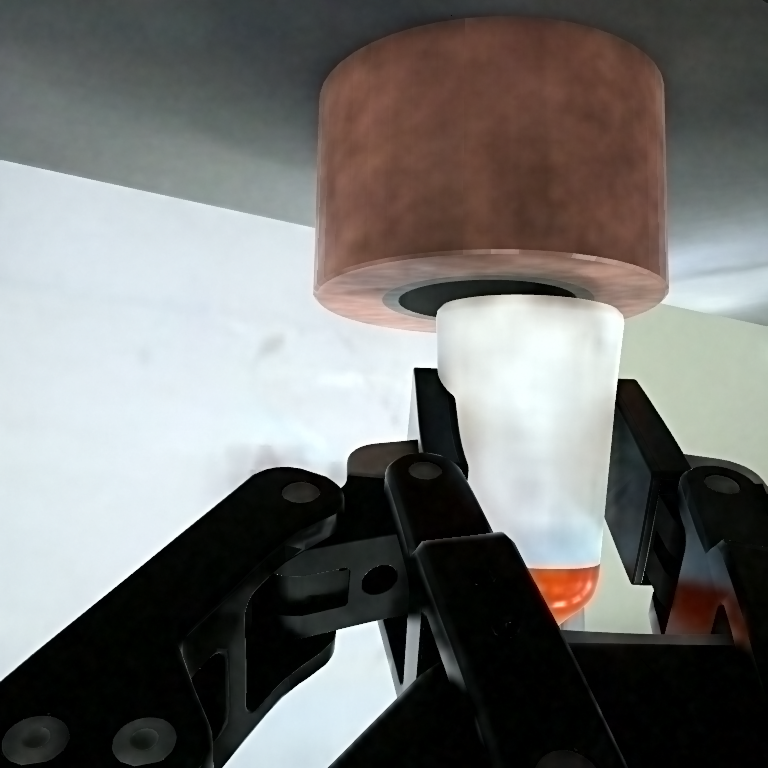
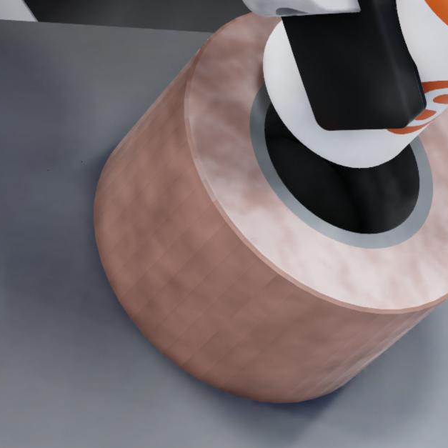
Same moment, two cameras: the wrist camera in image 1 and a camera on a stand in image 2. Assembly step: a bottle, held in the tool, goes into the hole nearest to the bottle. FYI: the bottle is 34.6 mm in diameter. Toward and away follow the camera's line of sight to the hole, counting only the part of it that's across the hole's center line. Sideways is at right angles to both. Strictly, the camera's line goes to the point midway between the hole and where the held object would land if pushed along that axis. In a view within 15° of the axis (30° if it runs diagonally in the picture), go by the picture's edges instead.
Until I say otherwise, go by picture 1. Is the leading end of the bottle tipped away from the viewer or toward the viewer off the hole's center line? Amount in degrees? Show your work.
If it were straight, the bottle would be seen about 77° from end-on
It's seen about 81° from end-on
Its tail end leans 81 - 77 = 4° away from the viewer, so its leading end points toward the viewer
Final answer: Toward, 4°

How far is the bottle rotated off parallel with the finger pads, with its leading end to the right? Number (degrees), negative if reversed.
1

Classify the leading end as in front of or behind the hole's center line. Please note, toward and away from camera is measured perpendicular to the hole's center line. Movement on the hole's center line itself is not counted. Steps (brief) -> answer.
Picture 1: leading end at [528, 308], hole at [486, 302]
Picture 2: leading end at [334, 92], hole at [343, 154]
Let g be the gap along the axis, d the offset away from picture 1's camera, and s the offset to the right in picture 1
s ≈ 8.1 mm
In picture 1 it looks 1.2 mm out along the axis: 0.97 g + 0.23 d - 0.01 s = 1.2
In picture 2 it looks -10.0 mm across the axis (down is positive): 0.99 d - 0.12 s = -10.0
Solving: g = 3.5 mm, d = -9.1 mm
Final answer: In front

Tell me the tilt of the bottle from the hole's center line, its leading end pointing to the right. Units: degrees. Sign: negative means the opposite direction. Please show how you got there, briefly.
Leading end at [528, 308]
30 mm back along its center line: [522, 468]
If it were straight, that would be at [529, 469]
The difference has a component of 6.7 px to the left
At about 5.51 px/mm, that's 6.7 / 5.51 = 1.2 mm
Its tail end leans asin(1.2 / 30) = 2° that way, so its leading end points to the right
Final answer: 2

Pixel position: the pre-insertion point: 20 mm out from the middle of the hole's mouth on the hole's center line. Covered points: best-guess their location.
[486, 401]

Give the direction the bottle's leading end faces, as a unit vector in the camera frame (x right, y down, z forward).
[0.05, -1.00, 0.06]

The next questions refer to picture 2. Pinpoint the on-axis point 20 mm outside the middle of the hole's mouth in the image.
[397, 101]

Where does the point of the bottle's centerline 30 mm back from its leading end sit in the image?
[421, 18]

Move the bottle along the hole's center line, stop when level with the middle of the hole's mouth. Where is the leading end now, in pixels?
[325, 101]

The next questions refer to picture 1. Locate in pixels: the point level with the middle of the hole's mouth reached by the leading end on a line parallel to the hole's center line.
[528, 290]
